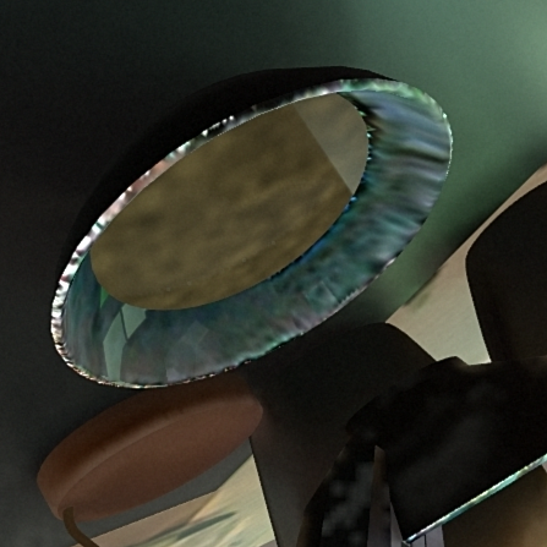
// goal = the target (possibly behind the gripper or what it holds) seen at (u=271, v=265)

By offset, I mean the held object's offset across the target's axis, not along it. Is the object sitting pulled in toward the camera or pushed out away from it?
Pushed out away from the camera, 17 mm.
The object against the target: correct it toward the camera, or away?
toward the camera
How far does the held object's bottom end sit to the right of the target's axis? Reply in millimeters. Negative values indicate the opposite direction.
8
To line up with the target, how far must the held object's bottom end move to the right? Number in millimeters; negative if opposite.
-8
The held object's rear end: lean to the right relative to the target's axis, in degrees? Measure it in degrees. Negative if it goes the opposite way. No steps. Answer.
-1
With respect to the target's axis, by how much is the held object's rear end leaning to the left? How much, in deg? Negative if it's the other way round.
1
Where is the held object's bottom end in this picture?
(402, 394)
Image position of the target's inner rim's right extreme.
(445, 151)
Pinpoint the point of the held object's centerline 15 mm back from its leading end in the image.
(439, 453)
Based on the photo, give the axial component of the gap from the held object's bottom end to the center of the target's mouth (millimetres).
33
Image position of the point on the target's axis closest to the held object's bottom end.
(359, 402)
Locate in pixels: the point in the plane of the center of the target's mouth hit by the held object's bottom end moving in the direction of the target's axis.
(323, 273)
